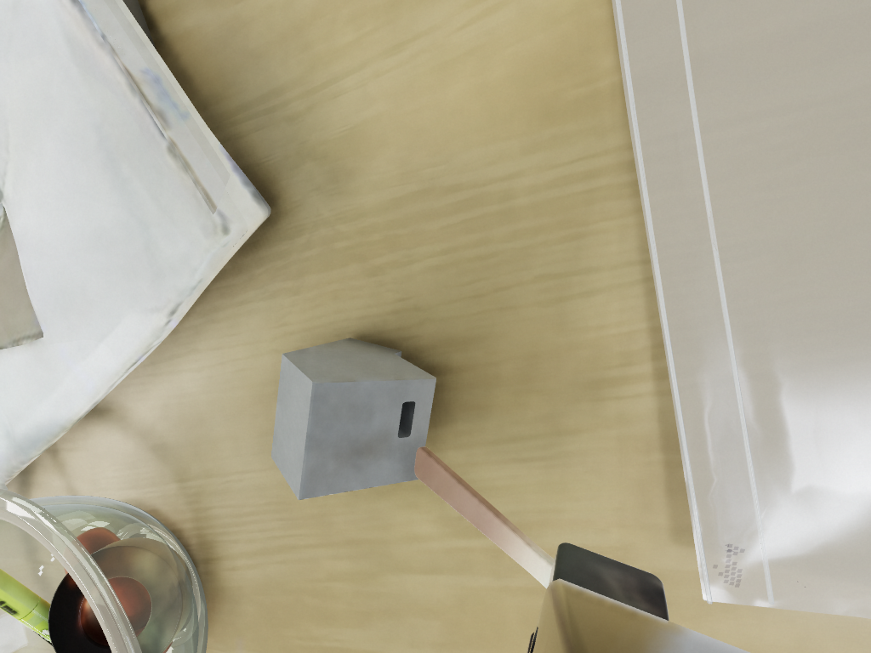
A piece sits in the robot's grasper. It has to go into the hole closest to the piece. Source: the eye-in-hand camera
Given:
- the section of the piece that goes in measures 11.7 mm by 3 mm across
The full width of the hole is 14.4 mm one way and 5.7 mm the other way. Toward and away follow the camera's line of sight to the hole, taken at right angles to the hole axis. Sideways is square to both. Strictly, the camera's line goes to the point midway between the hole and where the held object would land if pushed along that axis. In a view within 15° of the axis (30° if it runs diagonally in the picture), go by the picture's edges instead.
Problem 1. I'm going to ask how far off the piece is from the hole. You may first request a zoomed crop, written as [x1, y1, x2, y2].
[320, 360, 510, 550]
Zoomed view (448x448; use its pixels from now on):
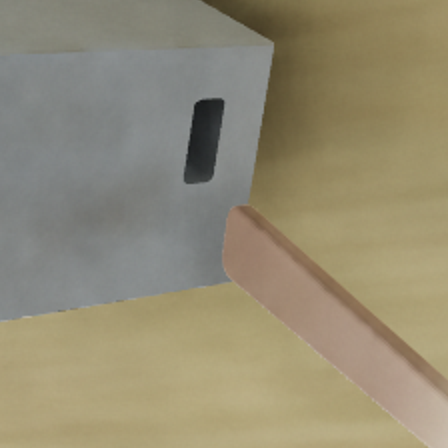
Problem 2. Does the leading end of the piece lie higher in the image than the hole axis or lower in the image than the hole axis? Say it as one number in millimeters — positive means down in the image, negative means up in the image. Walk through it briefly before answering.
Leading end at (231, 233), hole at (204, 141)
Gap along the axis ≈ 14.7 mm
Pushed straight in, it lands at (183, 193)
Its miss has a component of 53.0 px down in the image
Scale that way ≈ 6.36 px/mm
Offset = 53.0 / 6.36 = 8.3 mm
Final answer: 8.3
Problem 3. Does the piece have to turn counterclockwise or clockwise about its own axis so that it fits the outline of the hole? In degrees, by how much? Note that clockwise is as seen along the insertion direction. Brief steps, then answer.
Across its leading end, its midline runs from (226, 266) to (235, 200)
Matched to the hole, that would run from (225, 266) to (236, 200)
So it's rolled about 2° counterclockwise
Final answer: 2° clockwise
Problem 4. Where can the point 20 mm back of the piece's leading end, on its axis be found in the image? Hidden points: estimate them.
(306, 299)
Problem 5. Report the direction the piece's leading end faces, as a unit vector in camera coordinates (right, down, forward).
[-0.54, -0.23, 0.81]
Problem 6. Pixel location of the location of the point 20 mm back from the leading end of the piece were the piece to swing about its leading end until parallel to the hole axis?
(307, 299)
